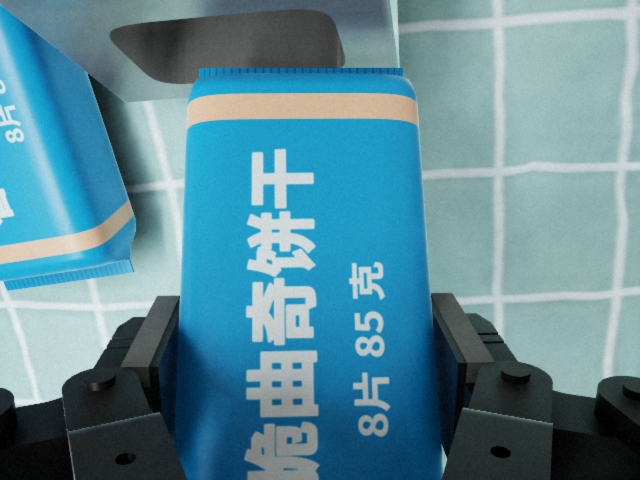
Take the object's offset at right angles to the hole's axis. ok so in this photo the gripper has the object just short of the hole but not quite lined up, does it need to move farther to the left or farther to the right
farther to the left
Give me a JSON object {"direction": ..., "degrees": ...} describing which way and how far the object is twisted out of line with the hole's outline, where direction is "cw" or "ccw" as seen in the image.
{"direction": "cw", "degrees": 11}
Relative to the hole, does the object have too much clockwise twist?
Yes.
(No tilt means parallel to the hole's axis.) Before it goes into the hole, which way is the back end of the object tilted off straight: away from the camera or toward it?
The back end is tilted 8° toward the camera.
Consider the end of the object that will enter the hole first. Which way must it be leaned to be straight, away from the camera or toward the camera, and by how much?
Toward the camera, 8°
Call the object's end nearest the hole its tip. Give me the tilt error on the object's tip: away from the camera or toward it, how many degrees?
Away from the camera, 8°
